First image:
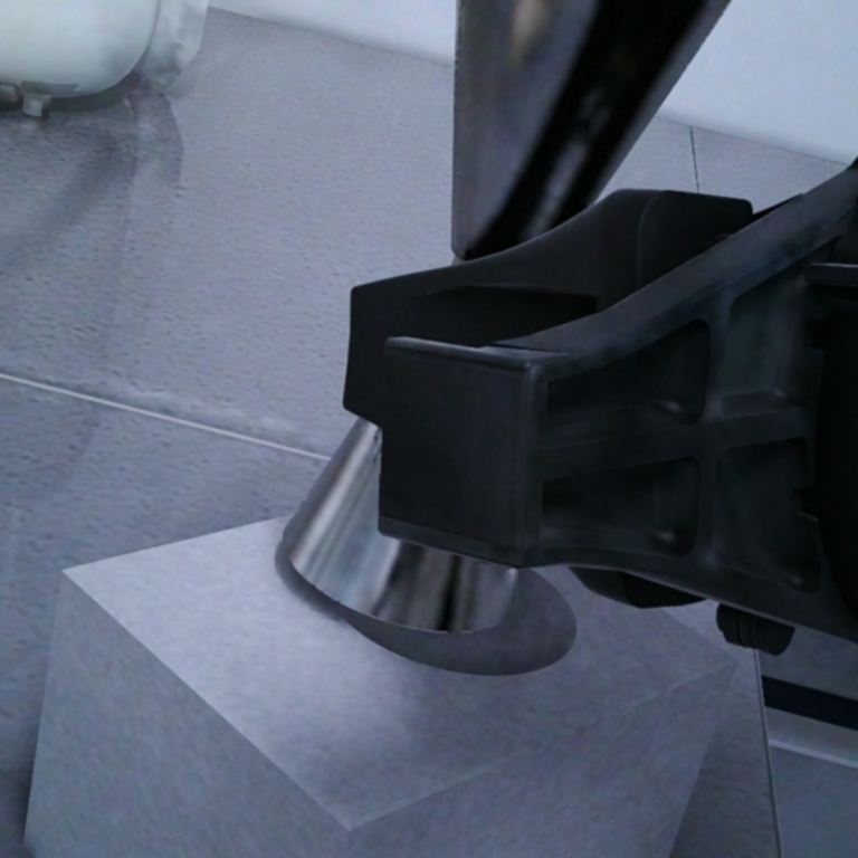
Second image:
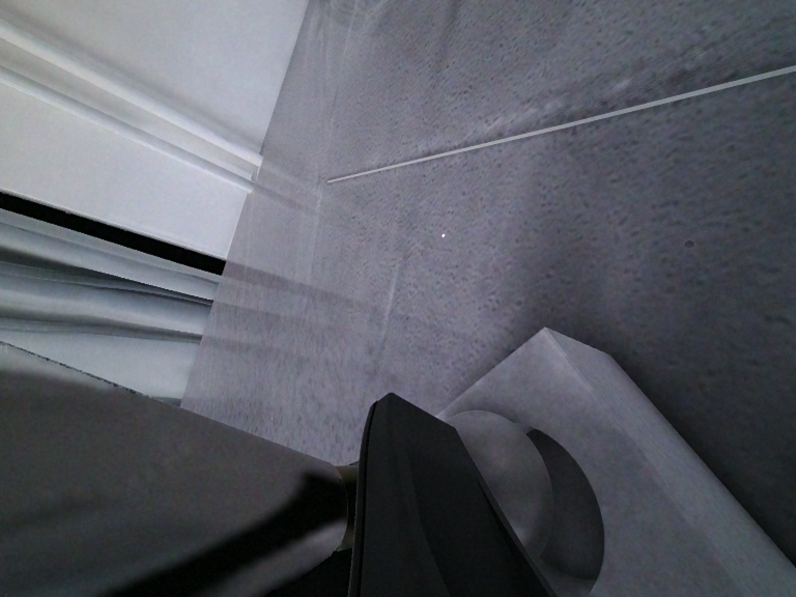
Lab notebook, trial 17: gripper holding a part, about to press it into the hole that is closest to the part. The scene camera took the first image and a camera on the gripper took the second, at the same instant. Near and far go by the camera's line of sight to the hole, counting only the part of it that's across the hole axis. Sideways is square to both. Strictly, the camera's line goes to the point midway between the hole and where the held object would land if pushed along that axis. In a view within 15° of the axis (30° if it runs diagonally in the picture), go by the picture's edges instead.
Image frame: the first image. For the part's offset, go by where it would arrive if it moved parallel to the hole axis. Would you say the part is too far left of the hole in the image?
Yes
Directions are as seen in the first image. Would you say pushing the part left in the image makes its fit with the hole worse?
Yes
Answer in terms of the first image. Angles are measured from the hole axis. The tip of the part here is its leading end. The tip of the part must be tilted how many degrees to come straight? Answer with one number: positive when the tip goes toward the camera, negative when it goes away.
-3°
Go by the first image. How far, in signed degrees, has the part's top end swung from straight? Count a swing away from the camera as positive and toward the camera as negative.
+3°
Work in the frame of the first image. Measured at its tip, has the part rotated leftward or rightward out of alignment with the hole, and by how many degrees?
Leftward, 4°
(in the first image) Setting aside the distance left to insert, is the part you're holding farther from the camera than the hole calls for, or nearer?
Farther
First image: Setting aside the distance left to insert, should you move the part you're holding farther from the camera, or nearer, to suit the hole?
Nearer
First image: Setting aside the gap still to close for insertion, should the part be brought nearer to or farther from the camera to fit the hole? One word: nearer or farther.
nearer
